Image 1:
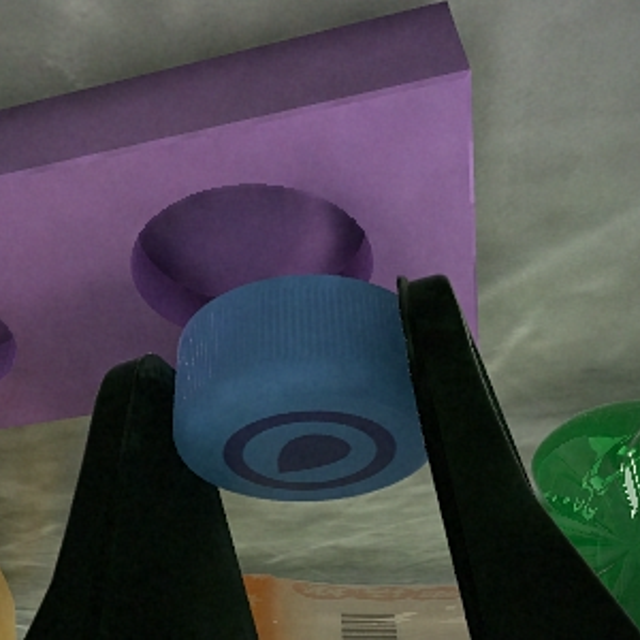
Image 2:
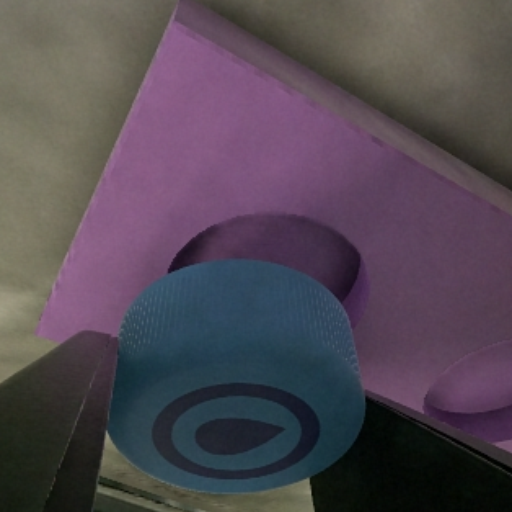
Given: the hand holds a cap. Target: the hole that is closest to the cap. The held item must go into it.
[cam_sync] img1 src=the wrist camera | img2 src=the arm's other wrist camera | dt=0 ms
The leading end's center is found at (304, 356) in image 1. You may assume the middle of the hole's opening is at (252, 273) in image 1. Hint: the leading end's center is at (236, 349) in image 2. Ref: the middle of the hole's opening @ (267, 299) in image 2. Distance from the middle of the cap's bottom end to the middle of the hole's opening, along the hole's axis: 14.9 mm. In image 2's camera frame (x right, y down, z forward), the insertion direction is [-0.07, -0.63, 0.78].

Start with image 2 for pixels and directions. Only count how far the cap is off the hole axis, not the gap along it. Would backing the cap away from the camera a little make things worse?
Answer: No

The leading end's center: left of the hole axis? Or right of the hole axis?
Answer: left

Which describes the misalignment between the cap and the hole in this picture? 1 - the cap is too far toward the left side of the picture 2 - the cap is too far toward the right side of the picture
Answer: 1

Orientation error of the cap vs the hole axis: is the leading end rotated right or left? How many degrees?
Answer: 0 degrees
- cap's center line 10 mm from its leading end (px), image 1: (307, 424)
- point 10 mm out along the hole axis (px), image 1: (253, 329)
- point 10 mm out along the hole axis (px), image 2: (270, 342)
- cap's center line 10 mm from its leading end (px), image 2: (237, 408)
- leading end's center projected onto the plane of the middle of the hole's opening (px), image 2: (235, 281)
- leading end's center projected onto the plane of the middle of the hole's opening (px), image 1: (298, 269)
